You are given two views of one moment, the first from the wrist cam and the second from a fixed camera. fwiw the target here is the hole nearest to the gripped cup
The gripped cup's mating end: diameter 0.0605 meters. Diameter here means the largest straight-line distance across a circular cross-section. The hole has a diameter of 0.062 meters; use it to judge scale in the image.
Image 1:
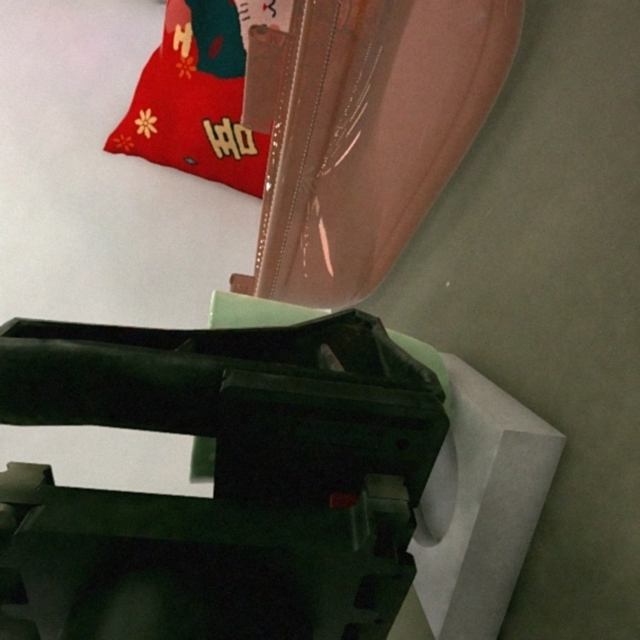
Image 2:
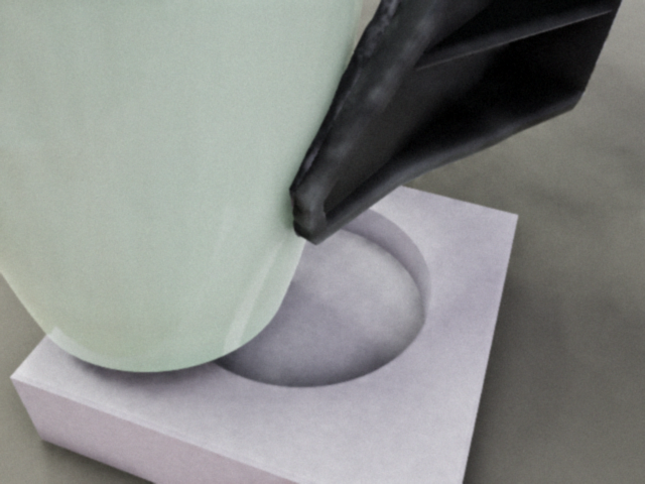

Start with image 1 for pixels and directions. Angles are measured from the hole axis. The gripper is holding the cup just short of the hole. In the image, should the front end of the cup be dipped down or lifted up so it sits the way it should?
down
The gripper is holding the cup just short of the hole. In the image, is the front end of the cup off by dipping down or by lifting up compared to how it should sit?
up
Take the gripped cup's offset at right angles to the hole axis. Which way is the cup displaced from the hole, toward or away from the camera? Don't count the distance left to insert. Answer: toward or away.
away
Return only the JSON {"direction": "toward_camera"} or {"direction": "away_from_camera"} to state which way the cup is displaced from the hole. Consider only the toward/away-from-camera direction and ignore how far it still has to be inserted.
{"direction": "away_from_camera"}
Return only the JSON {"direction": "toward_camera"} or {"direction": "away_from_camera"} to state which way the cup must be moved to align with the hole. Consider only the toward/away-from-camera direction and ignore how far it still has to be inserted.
{"direction": "toward_camera"}
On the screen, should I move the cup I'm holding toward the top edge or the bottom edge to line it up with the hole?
bottom
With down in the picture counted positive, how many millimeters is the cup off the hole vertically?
-31.4 mm
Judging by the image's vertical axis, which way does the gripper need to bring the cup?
Down
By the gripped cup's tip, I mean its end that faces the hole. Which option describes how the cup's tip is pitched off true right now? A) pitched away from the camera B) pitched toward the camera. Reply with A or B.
A
